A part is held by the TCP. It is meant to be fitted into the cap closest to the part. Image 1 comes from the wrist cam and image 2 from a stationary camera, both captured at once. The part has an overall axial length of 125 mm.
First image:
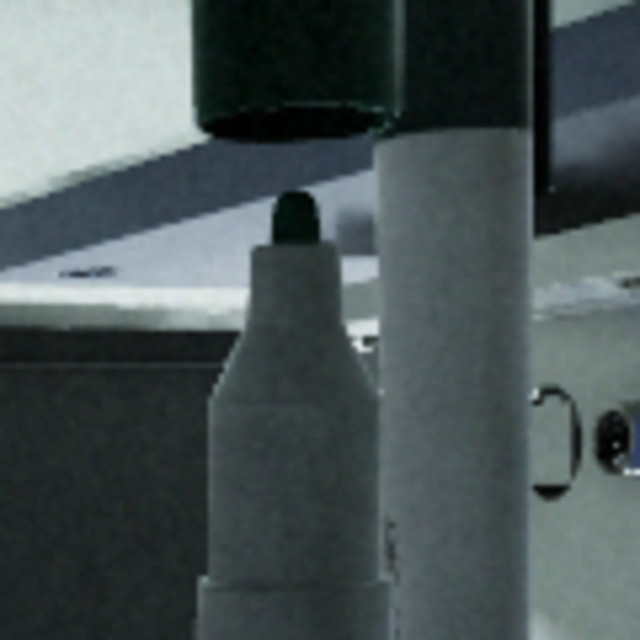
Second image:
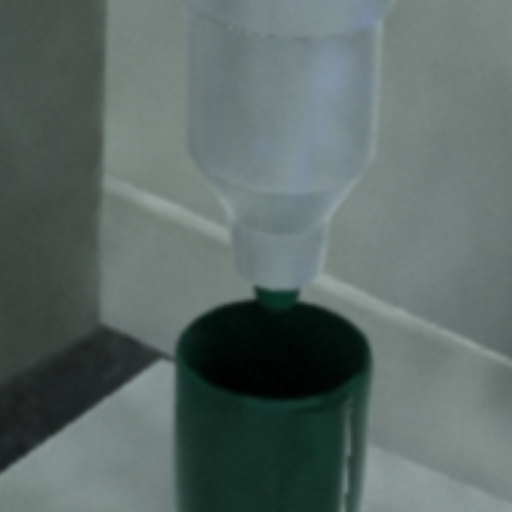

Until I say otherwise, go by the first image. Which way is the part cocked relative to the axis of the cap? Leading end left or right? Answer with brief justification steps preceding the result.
Leading end at (295, 190)
30 mm back along its center line: (296, 577)
If it were straight, that would be at (309, 578)
The difference has a component of 12.4 px left
At about 12.17 px/mm, that's 12.4 / 12.17 = 1.0 mm
Its tail end leans asin(1.0 / 30) = 2° that way, so its leading end points right
Answer: Right
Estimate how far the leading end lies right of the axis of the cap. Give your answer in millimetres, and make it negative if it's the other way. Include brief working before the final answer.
Leading end at (295, 190), cap at (296, 122)
Gap along the axis ≈ 4.9 mm
Pushed straight in, it lands at (292, 124)
Its miss has a component of 3.8 px left
Scale that way ≈ 12.93 px/mm
Offset = 3.8 / 12.93 = 0.3 mm
Answer: -0.3
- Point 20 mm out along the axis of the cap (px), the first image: (306, 390)
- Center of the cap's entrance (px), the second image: (276, 350)
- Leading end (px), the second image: (276, 305)
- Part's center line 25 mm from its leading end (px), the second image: (285, 43)
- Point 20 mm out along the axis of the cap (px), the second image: (291, 144)
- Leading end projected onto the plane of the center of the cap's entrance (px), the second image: (273, 353)
